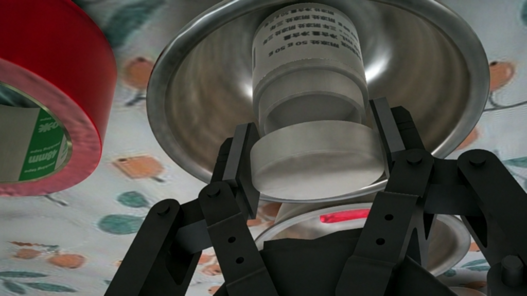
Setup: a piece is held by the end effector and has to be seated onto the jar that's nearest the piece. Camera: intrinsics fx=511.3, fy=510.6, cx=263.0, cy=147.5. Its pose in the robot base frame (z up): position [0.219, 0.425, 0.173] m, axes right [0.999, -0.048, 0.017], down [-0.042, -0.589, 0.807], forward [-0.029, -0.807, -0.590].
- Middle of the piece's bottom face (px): [314, 149]
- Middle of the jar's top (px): [312, 127]
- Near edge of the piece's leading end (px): [312, 121]
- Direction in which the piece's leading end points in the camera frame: [-0.07, -0.91, 0.41]
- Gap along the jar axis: 9 mm
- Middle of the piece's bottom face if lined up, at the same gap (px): [314, 145]
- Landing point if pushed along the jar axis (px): [312, 131]
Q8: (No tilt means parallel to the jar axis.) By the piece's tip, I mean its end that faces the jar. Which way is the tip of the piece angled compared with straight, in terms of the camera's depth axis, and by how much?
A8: Toward the camera, 12°
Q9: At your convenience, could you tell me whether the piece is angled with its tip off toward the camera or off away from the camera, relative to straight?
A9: Toward
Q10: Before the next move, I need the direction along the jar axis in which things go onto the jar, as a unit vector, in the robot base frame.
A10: [0.00, 0.00, -1.00]
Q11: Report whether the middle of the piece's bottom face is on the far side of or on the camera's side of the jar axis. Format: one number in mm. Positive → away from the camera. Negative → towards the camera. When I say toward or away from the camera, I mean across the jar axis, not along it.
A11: 3
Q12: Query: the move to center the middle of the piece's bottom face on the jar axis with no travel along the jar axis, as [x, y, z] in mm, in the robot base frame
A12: [-0.2, 3.0, 0.0]
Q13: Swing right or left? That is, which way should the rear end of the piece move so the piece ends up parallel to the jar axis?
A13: Left
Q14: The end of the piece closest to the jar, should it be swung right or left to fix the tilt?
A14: It should be swung right.
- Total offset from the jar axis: 3 mm
